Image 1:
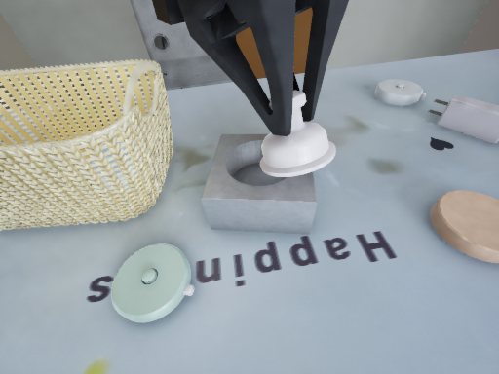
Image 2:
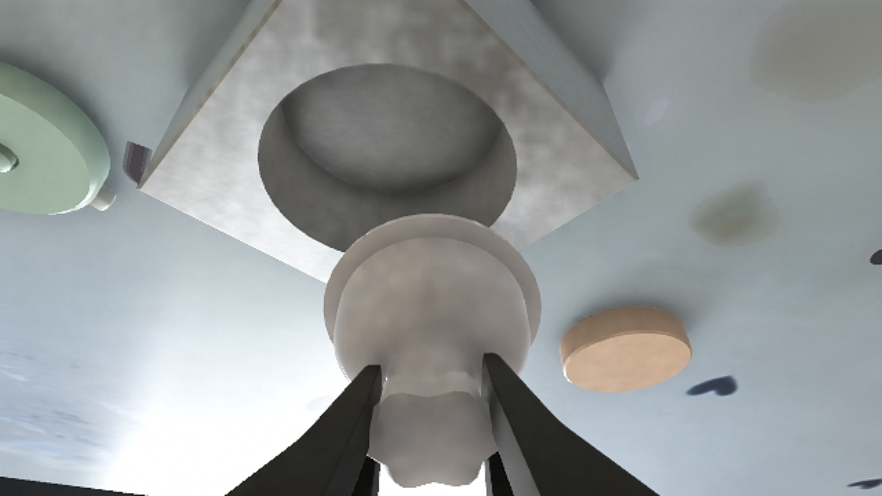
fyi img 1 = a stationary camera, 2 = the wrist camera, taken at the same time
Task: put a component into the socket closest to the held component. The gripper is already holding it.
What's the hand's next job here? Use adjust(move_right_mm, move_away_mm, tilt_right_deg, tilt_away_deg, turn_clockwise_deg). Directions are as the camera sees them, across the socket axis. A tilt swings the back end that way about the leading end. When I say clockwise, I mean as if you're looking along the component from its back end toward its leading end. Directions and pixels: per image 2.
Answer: adjust(-11.0, -29.0, 1, 22, 0)
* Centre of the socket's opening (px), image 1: [260, 160]
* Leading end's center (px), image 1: [296, 158]
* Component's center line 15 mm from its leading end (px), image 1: [292, 138]
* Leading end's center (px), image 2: [432, 309]
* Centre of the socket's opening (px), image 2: [389, 179]
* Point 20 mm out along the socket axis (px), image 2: [384, 247]
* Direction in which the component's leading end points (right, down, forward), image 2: [-0.01, -0.46, 0.89]
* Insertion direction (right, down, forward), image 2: [-0.01, -0.76, 0.65]
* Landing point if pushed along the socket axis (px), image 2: [432, 262]
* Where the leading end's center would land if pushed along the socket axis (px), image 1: [294, 173]
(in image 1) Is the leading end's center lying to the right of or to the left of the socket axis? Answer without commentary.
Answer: Right
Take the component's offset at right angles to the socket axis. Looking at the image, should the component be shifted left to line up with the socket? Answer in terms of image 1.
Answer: Yes
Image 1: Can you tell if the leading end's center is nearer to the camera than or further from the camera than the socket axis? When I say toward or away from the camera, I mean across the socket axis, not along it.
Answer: Nearer
